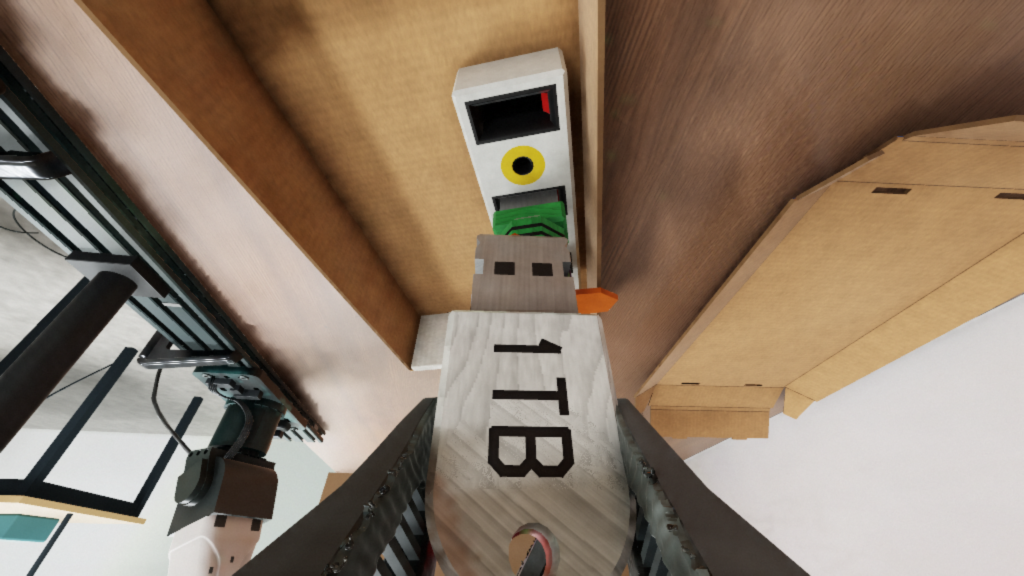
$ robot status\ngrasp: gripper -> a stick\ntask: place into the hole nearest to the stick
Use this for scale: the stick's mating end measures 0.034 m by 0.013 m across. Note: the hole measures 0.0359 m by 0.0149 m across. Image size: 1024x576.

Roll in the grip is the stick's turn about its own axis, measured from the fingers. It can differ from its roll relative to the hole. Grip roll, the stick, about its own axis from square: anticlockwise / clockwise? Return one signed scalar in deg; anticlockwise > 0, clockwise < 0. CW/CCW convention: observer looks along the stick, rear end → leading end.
-7.6
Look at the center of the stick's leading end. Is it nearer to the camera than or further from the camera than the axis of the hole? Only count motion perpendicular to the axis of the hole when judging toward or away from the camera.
Further
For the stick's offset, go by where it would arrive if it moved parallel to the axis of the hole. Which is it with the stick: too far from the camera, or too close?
Too far from the camera, 15.2 mm.
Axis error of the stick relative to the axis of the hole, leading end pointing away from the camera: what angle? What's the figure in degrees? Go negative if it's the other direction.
0.6
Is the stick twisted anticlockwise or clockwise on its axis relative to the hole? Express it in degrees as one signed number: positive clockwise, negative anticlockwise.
13.8
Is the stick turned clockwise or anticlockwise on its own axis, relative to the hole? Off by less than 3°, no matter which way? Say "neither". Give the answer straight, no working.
Clockwise
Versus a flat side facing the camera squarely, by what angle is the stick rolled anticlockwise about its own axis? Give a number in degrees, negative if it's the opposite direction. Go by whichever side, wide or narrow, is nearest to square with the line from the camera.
-5.2
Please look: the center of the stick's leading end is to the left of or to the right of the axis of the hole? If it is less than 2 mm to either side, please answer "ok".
Right
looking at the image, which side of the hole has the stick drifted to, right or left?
right
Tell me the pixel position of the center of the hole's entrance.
(513, 116)
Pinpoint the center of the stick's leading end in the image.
(521, 245)
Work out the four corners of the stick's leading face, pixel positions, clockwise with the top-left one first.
(477, 232), (566, 235), (561, 258), (478, 255)
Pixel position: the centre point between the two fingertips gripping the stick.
(524, 414)
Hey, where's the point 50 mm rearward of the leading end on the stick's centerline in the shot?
(524, 361)
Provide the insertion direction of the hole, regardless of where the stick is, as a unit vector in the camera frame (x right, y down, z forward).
[0.00, -0.78, 0.63]
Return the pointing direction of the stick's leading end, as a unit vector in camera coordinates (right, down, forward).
[0.00, -0.77, 0.63]
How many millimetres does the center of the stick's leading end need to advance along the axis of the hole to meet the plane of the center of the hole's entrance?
73.2 mm
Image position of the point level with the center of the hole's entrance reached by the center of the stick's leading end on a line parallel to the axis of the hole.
(519, 145)
